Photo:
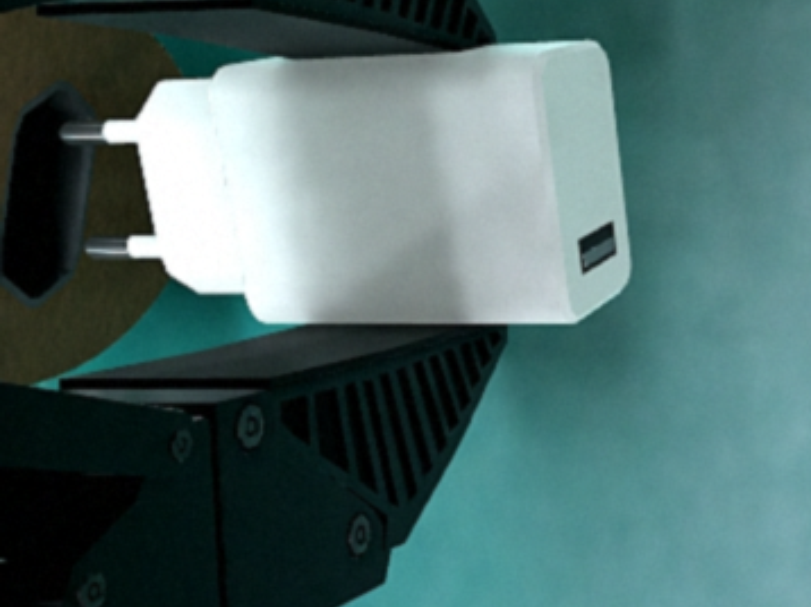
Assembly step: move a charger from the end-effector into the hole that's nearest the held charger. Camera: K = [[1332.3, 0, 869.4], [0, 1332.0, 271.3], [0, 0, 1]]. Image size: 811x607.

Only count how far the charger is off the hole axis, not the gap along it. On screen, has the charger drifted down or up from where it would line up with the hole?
Up
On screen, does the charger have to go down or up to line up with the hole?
Down
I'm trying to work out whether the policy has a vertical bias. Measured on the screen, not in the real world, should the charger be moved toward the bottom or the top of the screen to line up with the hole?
Bottom
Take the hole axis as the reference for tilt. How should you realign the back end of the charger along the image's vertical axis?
Tilt it down
